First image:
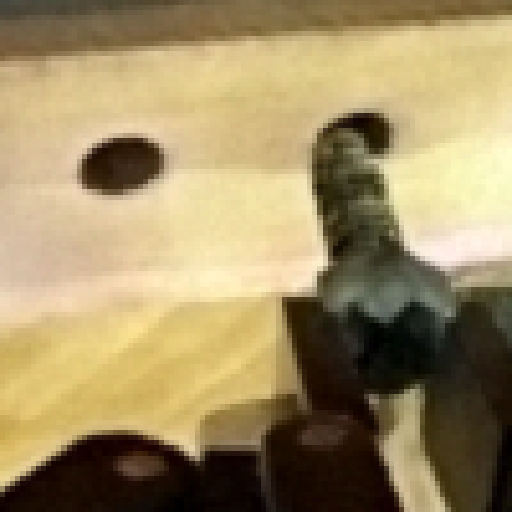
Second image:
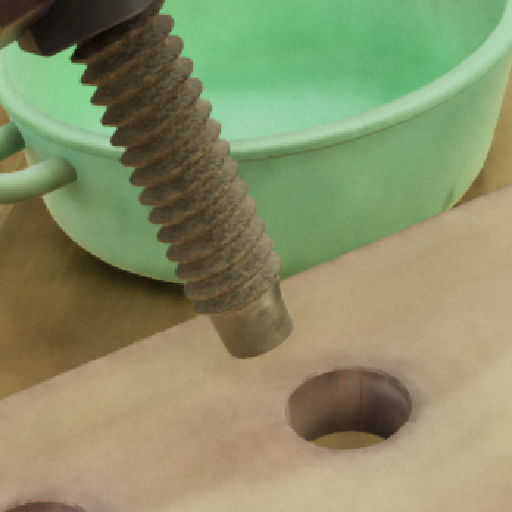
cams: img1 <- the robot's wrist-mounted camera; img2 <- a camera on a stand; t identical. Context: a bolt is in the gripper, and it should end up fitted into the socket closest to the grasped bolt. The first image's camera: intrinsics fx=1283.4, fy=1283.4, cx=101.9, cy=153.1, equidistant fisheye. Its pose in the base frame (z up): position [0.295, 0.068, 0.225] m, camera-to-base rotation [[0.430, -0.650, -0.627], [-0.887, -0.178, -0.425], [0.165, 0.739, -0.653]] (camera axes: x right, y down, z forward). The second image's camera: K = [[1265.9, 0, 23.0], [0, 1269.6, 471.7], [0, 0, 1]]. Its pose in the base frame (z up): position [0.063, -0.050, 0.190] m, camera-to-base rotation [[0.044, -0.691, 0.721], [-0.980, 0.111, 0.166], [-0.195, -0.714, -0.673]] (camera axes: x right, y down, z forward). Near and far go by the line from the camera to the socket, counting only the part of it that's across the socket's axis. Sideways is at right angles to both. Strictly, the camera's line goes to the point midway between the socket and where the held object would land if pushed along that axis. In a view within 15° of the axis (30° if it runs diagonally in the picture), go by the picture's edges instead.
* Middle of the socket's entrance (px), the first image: (353, 141)
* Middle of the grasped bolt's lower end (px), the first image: (339, 148)
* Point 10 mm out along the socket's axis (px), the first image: (370, 185)
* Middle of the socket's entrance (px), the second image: (346, 406)
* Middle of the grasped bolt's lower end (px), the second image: (262, 340)
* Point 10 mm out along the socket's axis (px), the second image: (344, 339)
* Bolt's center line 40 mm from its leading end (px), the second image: (113, 25)
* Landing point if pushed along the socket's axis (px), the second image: (266, 390)
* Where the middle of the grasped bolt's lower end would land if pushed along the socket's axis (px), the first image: (326, 114)
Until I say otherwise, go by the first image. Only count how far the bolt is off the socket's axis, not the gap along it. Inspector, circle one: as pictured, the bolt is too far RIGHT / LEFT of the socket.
Left
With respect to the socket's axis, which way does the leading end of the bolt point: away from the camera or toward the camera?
Away
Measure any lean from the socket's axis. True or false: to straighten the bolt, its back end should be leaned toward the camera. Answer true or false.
false
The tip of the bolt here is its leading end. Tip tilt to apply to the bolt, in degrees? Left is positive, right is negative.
+3°
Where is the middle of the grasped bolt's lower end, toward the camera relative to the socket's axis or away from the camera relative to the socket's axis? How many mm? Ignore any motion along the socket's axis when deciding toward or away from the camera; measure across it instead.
Toward, 9.7 mm
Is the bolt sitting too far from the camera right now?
No
